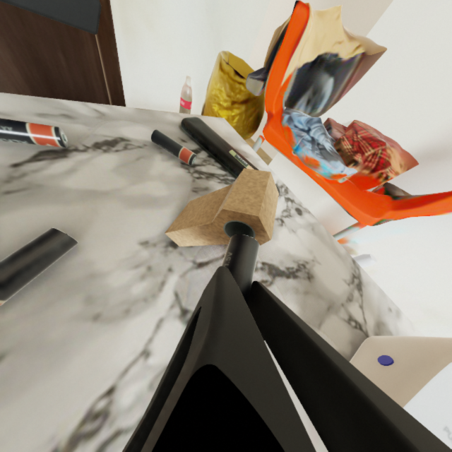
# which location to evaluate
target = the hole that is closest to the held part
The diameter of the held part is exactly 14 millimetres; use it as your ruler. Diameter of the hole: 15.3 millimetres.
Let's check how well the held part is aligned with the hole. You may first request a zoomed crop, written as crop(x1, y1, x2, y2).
crop(200, 210, 300, 310)
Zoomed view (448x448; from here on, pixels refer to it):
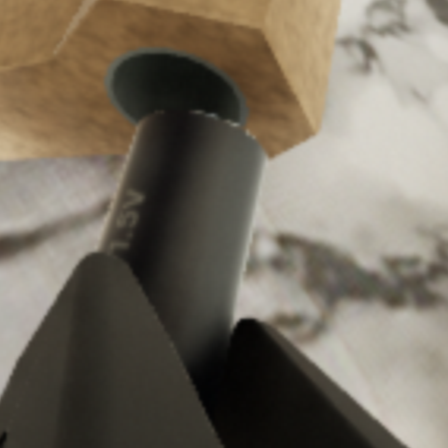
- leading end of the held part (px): (201, 142)
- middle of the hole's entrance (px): (174, 100)
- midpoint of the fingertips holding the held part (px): (147, 339)
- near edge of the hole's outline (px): (186, 57)
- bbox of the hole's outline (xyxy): [111, 52, 241, 141]
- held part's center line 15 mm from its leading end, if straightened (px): (161, 271)
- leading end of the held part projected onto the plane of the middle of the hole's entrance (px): (213, 102)
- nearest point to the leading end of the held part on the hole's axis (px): (160, 138)

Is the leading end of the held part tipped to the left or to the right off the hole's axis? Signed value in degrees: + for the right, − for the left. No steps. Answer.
-2

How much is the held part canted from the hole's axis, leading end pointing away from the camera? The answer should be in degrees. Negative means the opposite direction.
-8

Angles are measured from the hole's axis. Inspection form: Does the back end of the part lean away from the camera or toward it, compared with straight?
The back end leans 8° away from the camera.
